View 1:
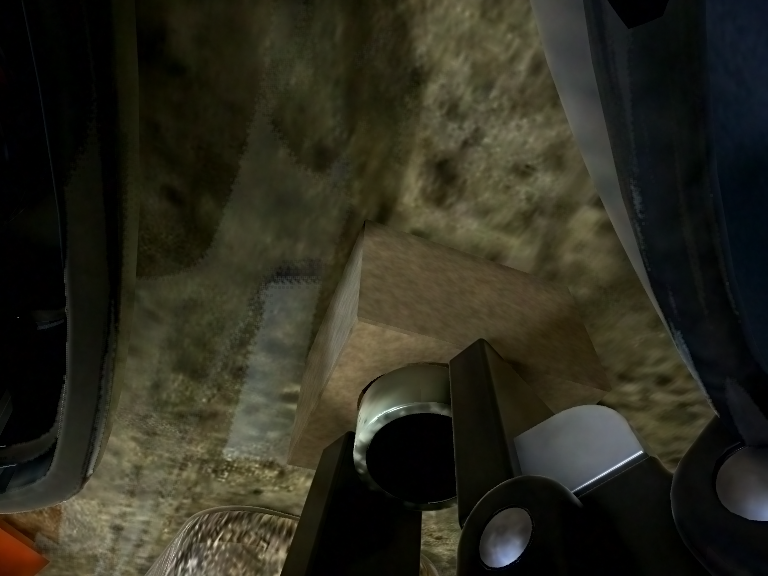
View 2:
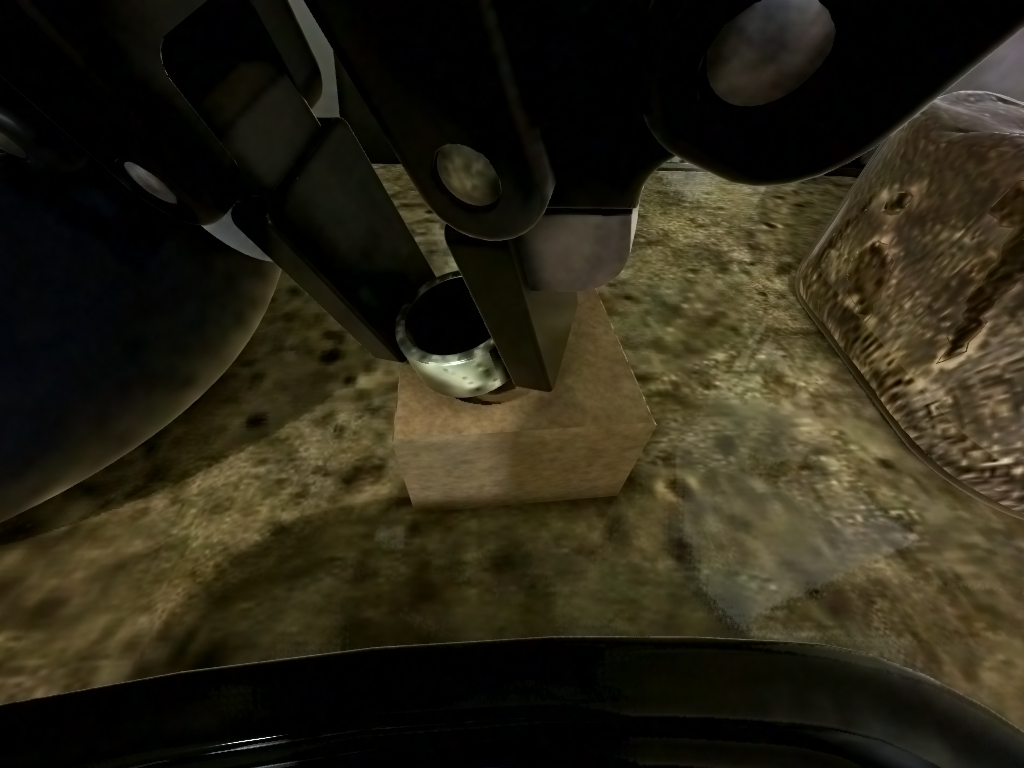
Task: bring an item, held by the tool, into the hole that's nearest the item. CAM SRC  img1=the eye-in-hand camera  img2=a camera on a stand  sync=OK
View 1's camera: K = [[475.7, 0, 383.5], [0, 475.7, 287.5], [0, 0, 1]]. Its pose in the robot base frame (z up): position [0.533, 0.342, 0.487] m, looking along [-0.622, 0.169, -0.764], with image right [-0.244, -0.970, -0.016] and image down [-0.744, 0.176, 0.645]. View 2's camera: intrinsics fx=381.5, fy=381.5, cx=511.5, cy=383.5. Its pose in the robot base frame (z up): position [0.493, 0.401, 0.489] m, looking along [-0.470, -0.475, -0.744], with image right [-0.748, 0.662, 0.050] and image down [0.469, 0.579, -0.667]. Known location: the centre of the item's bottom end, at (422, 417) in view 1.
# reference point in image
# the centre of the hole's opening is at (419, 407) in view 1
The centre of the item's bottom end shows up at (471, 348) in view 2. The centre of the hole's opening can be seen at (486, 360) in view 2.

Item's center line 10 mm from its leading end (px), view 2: (457, 315)
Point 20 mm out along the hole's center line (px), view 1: (424, 508)
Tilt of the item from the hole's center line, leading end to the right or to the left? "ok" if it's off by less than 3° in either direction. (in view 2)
Right
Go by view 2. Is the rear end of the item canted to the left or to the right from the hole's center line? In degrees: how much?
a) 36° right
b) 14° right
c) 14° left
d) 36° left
c
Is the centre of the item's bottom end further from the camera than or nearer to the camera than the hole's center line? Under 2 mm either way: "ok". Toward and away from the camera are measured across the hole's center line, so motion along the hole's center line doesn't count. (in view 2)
ok
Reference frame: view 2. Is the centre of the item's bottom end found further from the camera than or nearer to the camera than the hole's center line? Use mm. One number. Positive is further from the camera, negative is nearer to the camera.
-1.1
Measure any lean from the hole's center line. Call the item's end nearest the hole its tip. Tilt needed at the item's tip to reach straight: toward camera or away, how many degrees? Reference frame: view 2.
Toward, 7°
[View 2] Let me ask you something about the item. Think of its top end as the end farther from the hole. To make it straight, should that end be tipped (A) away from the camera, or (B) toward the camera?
A
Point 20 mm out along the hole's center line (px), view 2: (487, 280)
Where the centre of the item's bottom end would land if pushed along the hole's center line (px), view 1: (421, 397)
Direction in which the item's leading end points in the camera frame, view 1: [0.03, -0.41, 0.91]
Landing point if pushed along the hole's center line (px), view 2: (472, 364)
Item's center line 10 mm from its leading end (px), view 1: (424, 457)
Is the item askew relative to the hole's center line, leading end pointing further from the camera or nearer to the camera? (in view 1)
Further
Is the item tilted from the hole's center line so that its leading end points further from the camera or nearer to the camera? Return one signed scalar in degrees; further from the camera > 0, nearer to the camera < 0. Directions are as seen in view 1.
16
